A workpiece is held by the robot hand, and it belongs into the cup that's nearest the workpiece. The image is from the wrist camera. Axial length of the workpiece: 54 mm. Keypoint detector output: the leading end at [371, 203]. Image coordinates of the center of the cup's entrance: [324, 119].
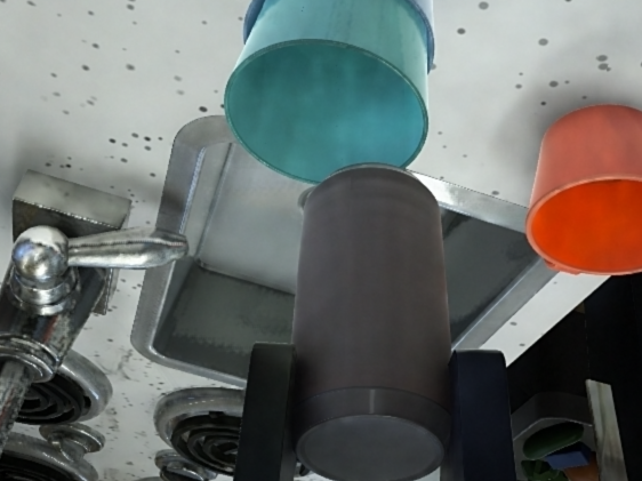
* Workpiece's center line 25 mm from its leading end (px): [370, 302]
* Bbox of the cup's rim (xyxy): [229, 45, 422, 182]

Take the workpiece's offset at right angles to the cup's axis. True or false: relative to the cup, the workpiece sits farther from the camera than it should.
False

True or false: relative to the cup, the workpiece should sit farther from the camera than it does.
True
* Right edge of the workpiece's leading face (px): [431, 210]
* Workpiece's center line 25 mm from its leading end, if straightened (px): [356, 309]
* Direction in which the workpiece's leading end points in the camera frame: [0.04, -0.69, 0.73]

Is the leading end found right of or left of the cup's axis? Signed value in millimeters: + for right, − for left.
13.3

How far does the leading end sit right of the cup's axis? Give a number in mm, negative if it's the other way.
13.3
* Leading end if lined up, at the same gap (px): [306, 206]

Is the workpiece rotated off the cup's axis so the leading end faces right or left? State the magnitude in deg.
5° left

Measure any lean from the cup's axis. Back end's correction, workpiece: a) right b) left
b

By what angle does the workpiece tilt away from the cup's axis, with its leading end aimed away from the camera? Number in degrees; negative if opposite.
6

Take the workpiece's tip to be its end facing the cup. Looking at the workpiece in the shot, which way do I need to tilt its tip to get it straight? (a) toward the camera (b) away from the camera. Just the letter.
a
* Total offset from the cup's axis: 14.2 mm
